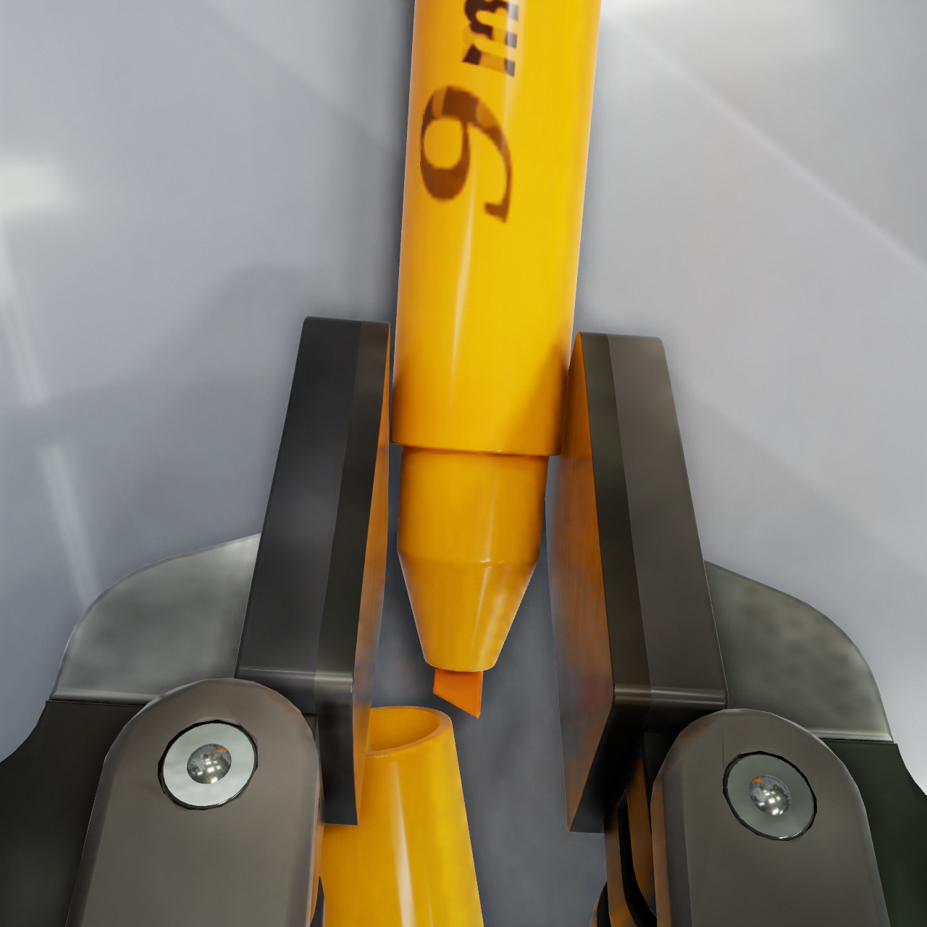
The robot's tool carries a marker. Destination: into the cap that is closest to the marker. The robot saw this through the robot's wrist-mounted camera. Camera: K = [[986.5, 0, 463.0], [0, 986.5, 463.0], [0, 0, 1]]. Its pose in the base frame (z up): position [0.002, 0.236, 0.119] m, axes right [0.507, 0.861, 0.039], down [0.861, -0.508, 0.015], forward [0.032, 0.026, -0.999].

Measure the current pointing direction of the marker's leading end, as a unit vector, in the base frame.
[0.82, -0.57, -0.04]

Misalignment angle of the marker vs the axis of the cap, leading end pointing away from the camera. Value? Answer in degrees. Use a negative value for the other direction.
1

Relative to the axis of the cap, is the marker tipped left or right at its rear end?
Right

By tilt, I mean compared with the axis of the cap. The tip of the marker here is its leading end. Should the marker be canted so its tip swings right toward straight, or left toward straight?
Right

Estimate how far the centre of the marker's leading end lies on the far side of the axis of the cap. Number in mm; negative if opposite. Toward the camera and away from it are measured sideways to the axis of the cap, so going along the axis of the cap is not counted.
-3.5

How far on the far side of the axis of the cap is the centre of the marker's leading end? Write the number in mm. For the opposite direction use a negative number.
-3.5

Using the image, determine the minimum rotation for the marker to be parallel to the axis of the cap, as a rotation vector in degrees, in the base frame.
[0, -1, 10]
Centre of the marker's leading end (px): (461, 714)
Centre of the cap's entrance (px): (373, 729)
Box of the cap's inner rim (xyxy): [305, 708, 440, 753]
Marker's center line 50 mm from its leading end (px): (499, 199)
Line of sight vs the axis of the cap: 73°
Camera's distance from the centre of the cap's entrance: 10.4 cm
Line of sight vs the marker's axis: 73°
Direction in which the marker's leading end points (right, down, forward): [-0.07, 1.00, 0.05]
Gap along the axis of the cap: 1.5 mm
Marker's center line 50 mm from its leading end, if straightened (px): (407, 201)
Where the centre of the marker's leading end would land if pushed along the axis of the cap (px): (463, 728)
